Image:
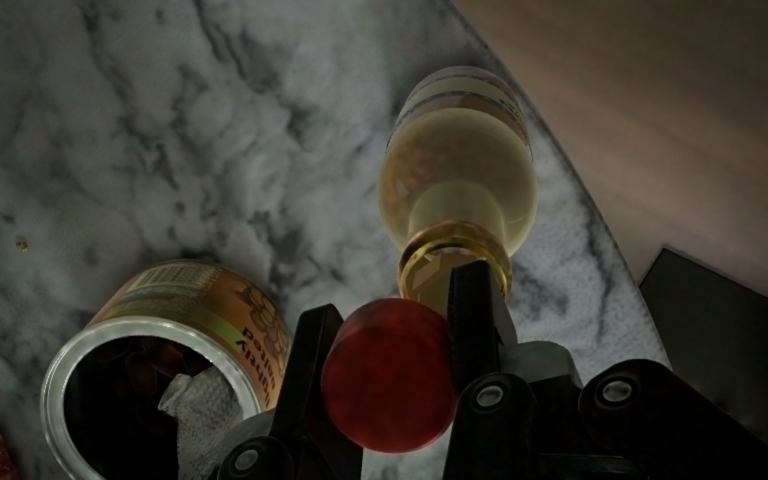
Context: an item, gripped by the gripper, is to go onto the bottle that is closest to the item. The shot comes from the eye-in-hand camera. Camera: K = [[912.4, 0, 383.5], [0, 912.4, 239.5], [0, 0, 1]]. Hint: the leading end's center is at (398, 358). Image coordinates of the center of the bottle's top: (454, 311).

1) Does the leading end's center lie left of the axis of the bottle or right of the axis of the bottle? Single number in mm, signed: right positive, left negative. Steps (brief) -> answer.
Leading end at (398, 358), bottle at (454, 311)
Gap along the axis ≈ 23.0 mm
Pushed straight on, it lands at (407, 308)
Its miss has a component of 47.1 px left
Scale that way ≈ 4.77 px/mm
Offset = 47.1 / 4.77 = 9.9 mm
Final answer: -9.9

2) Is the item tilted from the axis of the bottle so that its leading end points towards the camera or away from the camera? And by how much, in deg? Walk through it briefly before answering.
Leading end at (398, 358)
10 mm back along its center line: (391, 383)
If it were straight, that would be at (393, 384)
The difference has a component of 1.2 px towards the camera
At about 5.02 px/mm, that's 1.2 / 5.02 = 0.2 mm
Its rear end leans asin(0.2 / 10) = 1° that way, so its leading end points away from the camera
Final answer: 1° away

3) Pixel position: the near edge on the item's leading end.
(404, 297)

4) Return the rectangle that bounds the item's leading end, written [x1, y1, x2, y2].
[333, 297, 463, 417]

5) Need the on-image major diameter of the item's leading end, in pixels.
131

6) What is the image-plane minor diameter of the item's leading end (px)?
117

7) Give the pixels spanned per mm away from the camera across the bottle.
4.4

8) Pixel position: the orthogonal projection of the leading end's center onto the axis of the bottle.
(451, 361)
